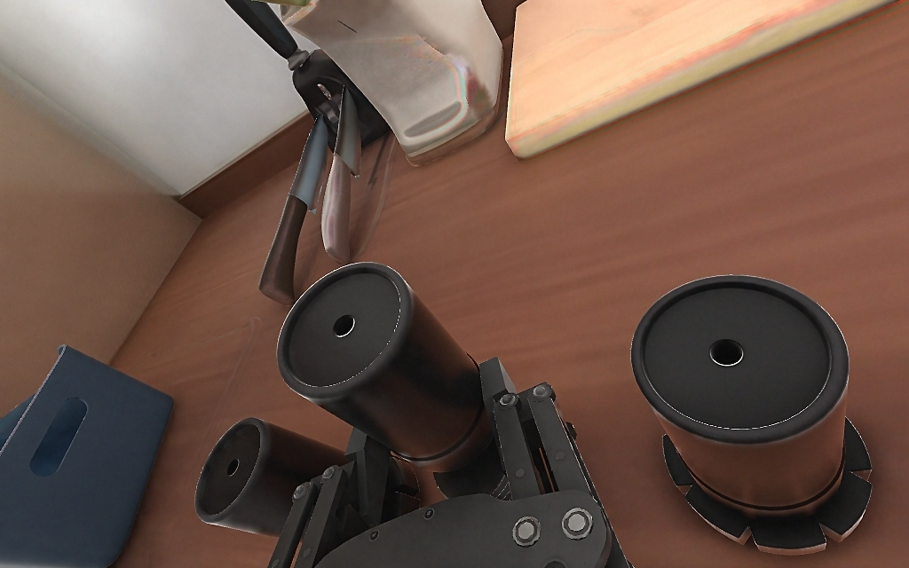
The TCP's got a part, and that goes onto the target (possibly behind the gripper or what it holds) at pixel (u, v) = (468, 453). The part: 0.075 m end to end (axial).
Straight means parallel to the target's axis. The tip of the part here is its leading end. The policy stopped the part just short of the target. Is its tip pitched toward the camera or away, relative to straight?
Its tip is pitched away from the camera.

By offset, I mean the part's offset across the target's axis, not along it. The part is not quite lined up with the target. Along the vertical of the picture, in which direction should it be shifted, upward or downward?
Downward

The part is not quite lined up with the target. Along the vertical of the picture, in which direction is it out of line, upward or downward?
Upward

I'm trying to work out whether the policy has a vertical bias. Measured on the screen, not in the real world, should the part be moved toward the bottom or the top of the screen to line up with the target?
Bottom

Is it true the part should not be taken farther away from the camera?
Yes

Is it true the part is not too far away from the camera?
No

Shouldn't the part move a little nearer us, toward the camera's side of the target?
Yes
